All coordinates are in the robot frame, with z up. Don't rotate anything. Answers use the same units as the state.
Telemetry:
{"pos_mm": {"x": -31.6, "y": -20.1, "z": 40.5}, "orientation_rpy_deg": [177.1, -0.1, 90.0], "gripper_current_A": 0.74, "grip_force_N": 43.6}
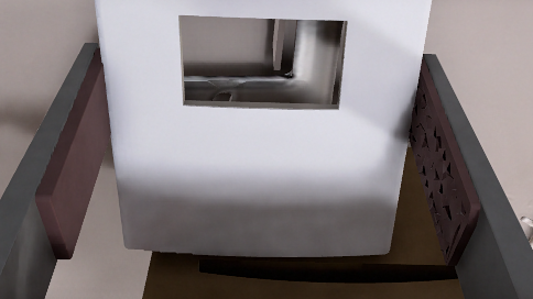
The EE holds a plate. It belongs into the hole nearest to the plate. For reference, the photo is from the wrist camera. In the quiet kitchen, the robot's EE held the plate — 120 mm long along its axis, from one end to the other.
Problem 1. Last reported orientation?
[177.1, -0.1, 90.0]
